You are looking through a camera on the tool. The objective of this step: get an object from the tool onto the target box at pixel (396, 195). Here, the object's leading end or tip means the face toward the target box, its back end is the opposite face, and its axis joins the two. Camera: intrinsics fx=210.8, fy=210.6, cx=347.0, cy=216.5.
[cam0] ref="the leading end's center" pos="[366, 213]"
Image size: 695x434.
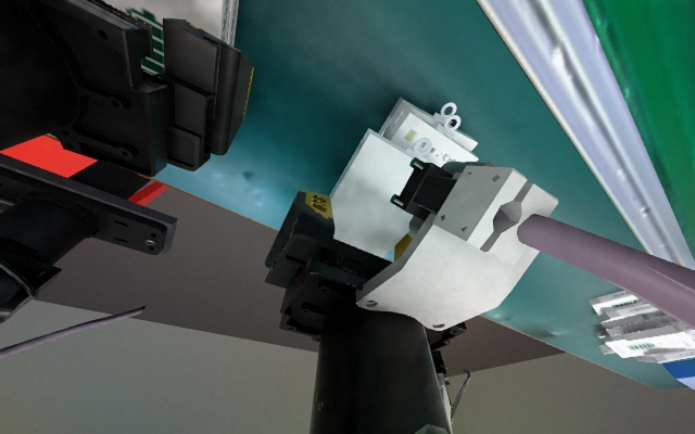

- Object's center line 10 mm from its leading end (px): [367, 220]
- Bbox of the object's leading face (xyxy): [301, 127, 449, 267]
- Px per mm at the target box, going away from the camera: 0.8
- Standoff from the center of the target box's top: 21.3 mm
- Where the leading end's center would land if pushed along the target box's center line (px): [364, 199]
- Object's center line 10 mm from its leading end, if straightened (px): [367, 221]
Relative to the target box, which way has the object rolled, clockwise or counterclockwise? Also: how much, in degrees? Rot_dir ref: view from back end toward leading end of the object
Counterclockwise, 1 deg
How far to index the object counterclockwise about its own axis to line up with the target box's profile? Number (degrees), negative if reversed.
-1
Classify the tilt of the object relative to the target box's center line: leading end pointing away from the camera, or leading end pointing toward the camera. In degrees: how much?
Away, 6 deg
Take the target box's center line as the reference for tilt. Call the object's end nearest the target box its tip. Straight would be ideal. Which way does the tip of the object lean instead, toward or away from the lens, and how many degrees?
Away from the lens, 6°
